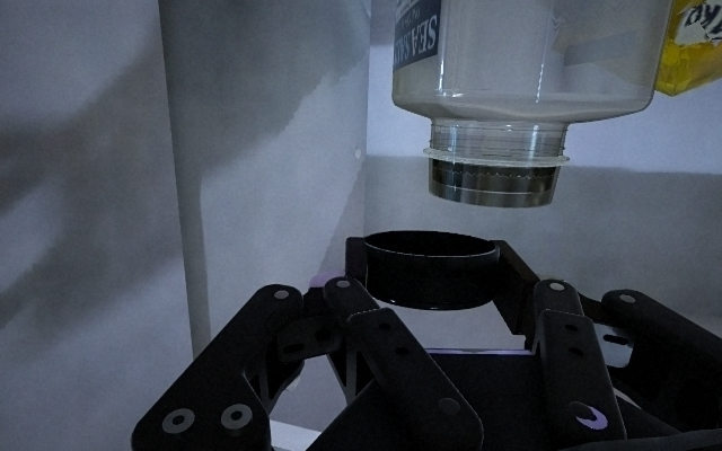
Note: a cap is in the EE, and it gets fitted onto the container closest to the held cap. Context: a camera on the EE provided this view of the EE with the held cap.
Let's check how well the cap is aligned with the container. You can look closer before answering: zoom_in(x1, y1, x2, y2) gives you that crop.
zoom_in(270, 0, 690, 420)
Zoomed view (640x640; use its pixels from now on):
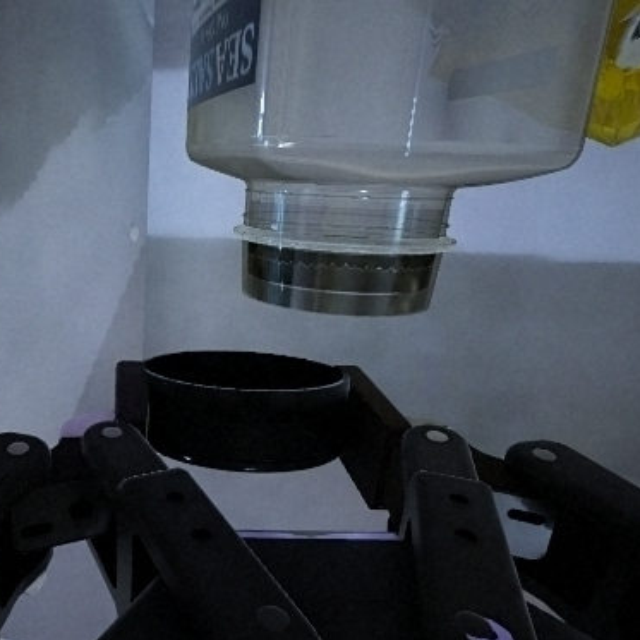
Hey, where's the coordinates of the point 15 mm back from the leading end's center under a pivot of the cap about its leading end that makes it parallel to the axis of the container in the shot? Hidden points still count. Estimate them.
(237,419)
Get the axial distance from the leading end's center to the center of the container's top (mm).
18.0 mm
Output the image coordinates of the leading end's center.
(241,367)
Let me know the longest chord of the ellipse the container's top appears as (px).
189 px
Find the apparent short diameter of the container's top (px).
34 px
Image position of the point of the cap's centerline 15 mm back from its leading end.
(238,421)
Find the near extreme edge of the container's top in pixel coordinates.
(336,316)
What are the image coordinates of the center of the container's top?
(331,296)
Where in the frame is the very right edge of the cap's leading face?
(349,375)
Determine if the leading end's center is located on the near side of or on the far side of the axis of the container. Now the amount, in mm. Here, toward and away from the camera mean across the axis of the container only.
Unclear from this view: probably between 21.0 mm to the near side and 10.0 mm to the near side. A closer look or another angle would help.
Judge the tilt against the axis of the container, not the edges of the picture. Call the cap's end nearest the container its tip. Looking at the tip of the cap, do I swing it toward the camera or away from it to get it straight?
Toward
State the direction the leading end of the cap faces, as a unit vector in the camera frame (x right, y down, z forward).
[0.02, -0.99, -0.16]
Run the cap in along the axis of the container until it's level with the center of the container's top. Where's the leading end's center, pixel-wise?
(246,301)
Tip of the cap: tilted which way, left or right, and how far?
2° to the left
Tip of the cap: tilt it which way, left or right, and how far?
2° to the right
